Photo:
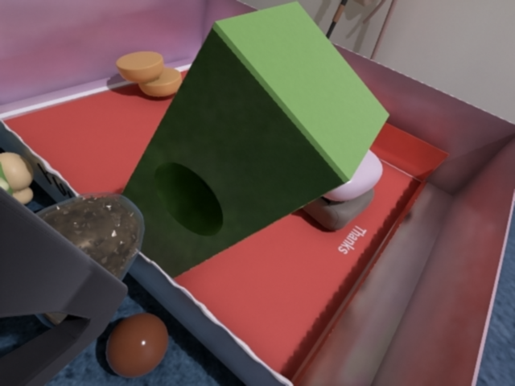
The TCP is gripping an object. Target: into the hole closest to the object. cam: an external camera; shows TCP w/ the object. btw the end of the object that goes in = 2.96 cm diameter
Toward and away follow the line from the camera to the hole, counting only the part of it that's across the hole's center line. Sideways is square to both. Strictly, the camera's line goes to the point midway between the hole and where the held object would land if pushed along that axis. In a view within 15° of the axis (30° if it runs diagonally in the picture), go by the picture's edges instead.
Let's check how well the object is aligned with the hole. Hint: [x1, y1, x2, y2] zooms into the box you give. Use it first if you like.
[0, 80, 250, 330]
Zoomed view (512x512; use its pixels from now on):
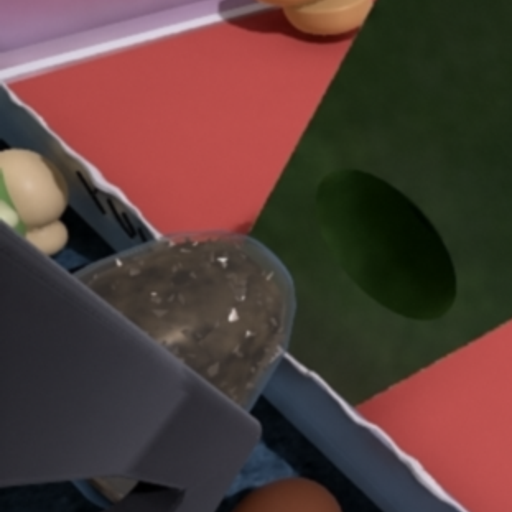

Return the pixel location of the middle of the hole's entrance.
[383, 249]

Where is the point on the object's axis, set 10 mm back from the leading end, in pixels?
[212, 307]

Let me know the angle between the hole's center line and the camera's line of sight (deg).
58°

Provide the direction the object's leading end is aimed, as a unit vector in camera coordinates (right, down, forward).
[0.52, -0.61, 0.60]

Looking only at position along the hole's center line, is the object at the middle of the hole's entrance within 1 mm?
no

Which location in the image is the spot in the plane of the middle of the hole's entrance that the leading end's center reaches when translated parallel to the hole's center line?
[335, 213]

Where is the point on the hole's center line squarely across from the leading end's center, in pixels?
[316, 304]

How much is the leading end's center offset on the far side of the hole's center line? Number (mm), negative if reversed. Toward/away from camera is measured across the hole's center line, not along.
4.6

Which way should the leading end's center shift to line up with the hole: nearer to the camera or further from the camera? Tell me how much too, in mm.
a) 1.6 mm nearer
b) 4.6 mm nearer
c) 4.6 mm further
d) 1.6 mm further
b

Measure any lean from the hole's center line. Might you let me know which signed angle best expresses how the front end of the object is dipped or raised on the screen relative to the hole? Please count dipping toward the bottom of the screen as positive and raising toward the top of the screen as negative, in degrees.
-4°

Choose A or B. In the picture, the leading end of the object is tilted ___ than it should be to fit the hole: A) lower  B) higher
B

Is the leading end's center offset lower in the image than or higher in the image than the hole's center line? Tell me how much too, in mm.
higher, 9.6 mm

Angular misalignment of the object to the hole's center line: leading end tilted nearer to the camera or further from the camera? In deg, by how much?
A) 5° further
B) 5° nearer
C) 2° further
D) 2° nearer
B

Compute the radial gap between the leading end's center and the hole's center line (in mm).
10.6 mm
